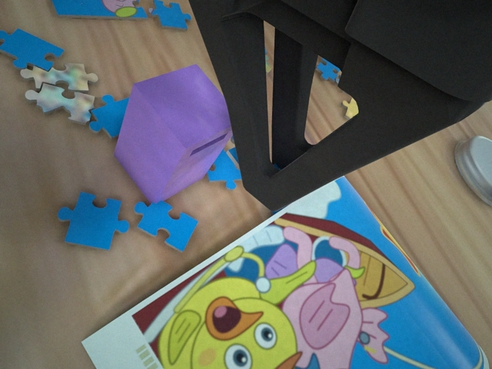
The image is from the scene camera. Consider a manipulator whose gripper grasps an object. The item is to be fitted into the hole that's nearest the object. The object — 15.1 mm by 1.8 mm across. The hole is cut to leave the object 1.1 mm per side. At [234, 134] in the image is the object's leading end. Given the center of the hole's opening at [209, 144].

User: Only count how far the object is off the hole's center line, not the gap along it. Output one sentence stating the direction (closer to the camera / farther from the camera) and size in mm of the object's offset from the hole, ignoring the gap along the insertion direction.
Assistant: The object is 4 mm farther from the camera.
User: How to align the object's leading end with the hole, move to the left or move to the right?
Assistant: Left
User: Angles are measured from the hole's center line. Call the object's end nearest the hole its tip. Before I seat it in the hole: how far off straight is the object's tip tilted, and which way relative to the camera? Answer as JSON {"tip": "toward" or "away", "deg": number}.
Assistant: {"tip": "away", "deg": 3}
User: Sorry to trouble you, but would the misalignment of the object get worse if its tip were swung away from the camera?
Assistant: Yes
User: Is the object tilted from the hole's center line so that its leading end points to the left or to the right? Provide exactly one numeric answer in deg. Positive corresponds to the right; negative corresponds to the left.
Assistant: 2
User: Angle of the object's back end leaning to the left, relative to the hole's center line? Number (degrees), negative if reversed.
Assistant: 2
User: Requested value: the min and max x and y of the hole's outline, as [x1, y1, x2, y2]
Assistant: [189, 132, 228, 156]
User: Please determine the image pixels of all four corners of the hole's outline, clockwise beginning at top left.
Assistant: [192, 150], [228, 132], [223, 138], [189, 156]
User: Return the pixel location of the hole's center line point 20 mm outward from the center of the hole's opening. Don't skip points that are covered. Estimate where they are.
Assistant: [244, 187]
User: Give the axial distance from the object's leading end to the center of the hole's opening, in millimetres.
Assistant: 2
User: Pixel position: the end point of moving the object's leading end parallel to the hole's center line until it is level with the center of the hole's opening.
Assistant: [230, 130]
